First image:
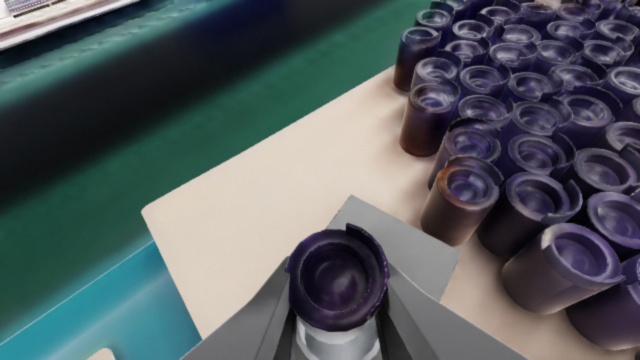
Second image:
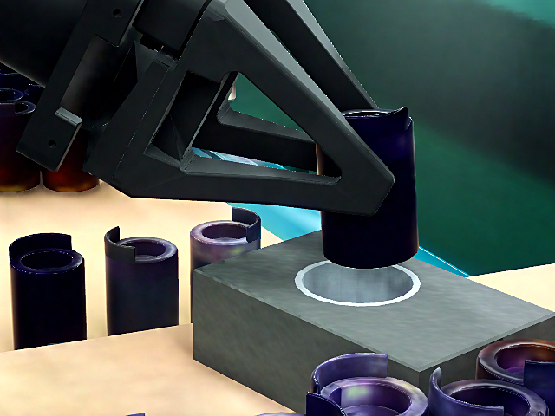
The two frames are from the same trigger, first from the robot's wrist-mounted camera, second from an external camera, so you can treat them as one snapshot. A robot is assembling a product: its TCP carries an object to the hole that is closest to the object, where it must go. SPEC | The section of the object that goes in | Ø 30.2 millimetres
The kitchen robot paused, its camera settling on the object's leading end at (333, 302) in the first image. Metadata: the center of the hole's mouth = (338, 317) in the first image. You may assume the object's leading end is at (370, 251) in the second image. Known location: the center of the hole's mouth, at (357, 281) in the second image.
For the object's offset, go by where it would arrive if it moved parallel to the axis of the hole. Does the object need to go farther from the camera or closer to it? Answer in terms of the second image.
Closer to the camera, by 1.3 mm.
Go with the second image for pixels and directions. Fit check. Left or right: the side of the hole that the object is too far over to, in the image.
Right
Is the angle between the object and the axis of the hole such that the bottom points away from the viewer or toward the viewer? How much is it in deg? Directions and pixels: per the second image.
1° away
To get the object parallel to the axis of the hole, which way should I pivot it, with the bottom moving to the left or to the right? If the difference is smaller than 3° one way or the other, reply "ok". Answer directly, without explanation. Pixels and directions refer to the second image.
left
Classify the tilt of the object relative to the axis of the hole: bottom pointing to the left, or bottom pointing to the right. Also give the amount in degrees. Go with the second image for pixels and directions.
5° right
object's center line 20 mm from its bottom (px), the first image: (334, 292)
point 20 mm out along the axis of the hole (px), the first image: (338, 305)
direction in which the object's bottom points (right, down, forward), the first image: [0.03, 0.52, 0.85]
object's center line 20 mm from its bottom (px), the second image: (367, 192)
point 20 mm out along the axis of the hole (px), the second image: (359, 222)
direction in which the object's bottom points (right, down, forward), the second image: [0.07, 0.94, 0.35]
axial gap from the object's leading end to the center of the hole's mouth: 0.0099 m
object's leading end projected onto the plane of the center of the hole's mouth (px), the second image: (369, 280)
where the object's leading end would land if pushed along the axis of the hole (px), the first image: (334, 308)
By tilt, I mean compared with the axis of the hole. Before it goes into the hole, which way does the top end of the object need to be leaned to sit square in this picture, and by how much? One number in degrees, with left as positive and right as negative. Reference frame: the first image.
2°
